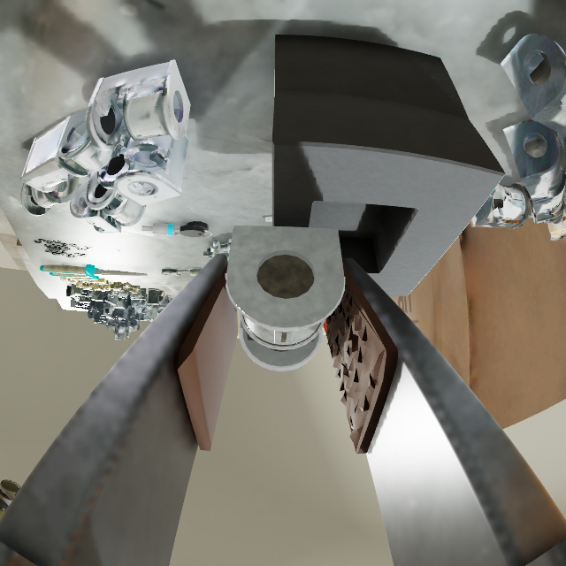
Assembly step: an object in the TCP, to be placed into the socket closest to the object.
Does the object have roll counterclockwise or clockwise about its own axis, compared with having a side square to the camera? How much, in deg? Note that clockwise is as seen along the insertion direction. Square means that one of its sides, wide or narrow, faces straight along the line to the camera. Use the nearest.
1.9° clockwise
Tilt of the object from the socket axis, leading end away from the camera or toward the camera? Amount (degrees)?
5.2° away
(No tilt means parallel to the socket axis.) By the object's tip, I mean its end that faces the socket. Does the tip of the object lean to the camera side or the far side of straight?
It leans to the far side, by 5.2°.
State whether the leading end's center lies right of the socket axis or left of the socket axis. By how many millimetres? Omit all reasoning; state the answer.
24 mm left
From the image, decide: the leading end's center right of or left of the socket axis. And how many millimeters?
24 mm left
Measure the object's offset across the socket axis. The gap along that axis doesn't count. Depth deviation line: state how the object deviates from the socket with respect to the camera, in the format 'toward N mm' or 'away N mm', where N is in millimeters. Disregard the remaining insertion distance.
toward 4 mm
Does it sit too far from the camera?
No.
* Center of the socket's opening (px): (353, 243)
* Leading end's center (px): (283, 266)
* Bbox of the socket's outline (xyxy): [301, 200, 419, 273]
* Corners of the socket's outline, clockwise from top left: (312, 200), (419, 208), (380, 273), (301, 271)
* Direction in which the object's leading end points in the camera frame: [0.01, -0.84, 0.54]
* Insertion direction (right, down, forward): [0.00, -0.89, 0.46]
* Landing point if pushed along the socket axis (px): (283, 241)
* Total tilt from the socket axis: 5.2°
